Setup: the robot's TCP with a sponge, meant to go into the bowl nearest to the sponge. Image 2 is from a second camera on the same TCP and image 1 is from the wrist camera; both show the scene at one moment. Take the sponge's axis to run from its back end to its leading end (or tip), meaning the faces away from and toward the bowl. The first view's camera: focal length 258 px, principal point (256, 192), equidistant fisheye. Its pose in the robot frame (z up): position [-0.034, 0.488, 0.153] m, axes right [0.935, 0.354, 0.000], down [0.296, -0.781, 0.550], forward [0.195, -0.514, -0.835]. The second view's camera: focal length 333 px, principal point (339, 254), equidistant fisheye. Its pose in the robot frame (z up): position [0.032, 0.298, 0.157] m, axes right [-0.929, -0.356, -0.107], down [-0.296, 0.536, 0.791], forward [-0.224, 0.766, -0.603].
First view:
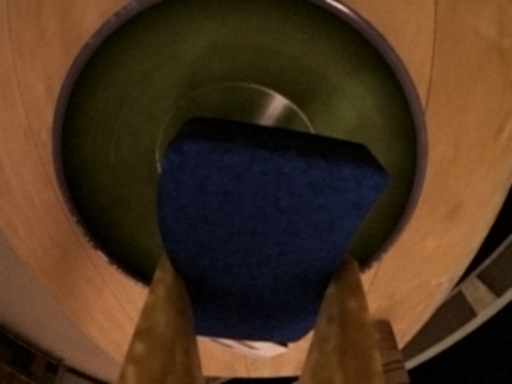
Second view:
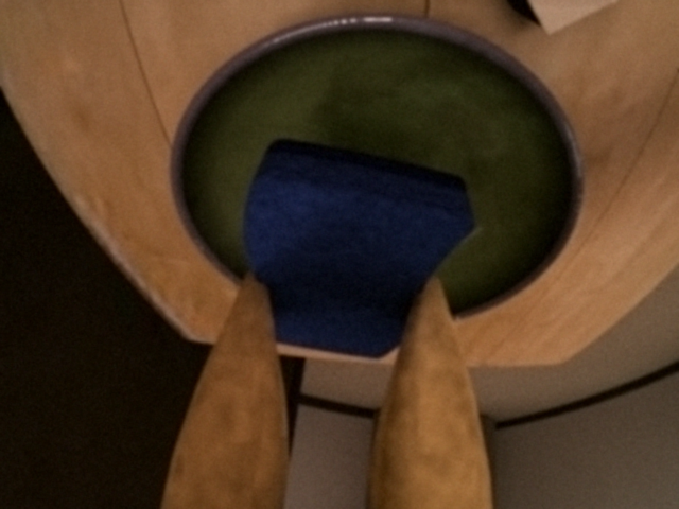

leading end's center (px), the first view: (257, 247)
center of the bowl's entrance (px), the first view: (231, 207)
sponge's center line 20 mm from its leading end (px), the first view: (257, 283)
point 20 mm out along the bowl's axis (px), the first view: (227, 235)
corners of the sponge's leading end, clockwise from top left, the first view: (167, 116), (372, 135), (305, 311), (191, 305)
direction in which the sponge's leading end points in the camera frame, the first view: [0.00, -0.56, 0.83]
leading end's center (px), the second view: (344, 259)
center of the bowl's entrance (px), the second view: (373, 240)
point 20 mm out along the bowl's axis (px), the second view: (371, 274)
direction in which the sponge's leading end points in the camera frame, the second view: [0.11, -0.78, 0.61]
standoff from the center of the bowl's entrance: 19.4 mm
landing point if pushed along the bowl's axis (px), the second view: (348, 226)
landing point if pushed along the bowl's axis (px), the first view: (257, 220)
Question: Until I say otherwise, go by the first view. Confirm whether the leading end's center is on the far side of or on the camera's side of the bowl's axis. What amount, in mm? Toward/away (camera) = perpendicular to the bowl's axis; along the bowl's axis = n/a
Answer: far side, 7.4 mm
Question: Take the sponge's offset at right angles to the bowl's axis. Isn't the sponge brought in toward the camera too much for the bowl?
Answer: No
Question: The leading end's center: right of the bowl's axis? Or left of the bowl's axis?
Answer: right
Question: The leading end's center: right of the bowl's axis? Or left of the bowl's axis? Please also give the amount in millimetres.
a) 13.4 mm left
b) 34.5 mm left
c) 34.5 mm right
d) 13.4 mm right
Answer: d
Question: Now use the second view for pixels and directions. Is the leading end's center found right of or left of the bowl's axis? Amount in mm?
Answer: left, 12.9 mm
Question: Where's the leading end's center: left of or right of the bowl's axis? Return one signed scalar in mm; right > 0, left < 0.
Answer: -12.9
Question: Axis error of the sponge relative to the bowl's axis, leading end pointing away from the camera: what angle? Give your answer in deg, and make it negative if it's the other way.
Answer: 1
